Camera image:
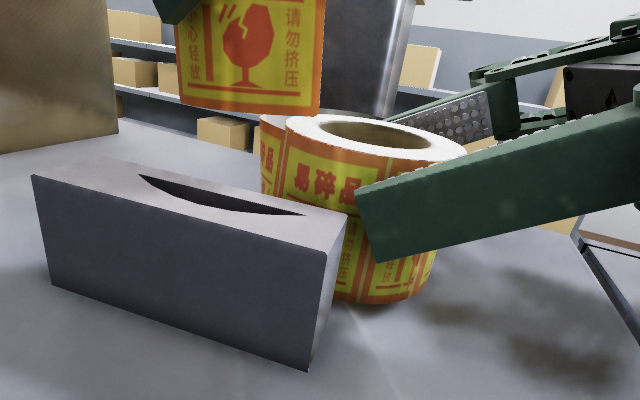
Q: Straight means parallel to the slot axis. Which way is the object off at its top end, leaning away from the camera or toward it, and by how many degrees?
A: Away from the camera, 2°
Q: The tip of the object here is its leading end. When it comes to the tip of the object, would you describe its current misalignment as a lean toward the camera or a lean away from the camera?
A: Toward
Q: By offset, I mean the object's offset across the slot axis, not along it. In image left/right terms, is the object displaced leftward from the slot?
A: No
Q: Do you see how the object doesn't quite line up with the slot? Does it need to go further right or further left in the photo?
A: It needs to go further left.
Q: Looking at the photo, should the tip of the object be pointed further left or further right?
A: It should be pointed further left.
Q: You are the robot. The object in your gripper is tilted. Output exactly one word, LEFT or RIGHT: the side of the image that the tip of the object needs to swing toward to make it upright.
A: LEFT
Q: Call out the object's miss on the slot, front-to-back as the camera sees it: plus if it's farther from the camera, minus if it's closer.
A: +29.4 mm
